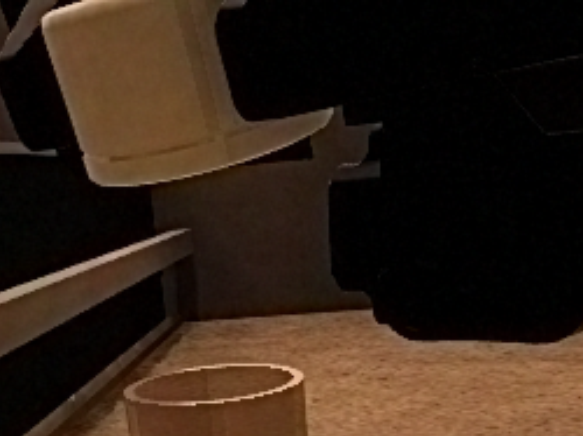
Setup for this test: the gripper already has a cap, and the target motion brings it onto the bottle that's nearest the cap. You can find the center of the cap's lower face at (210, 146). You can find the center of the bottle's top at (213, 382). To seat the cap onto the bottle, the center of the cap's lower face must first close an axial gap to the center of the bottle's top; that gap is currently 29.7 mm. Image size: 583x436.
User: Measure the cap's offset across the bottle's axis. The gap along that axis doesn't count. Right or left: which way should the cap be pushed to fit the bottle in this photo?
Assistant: It should be pushed to the left.

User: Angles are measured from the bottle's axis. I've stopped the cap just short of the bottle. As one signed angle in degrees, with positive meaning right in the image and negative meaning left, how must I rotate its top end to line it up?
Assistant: 9°

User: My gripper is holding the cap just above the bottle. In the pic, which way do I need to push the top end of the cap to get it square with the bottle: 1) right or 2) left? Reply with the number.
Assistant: 1

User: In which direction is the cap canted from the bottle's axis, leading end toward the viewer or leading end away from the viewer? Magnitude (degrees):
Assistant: Away, 11°

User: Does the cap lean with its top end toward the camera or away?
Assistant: toward

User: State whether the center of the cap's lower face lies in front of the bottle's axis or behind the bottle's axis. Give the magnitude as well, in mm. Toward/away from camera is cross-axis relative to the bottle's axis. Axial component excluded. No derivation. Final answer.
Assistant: Behind, 4 mm

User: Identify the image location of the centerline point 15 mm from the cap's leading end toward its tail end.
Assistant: (177, 16)

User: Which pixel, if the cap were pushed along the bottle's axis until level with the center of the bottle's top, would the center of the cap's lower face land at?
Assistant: (233, 375)

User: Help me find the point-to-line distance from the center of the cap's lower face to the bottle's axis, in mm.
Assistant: 5 mm
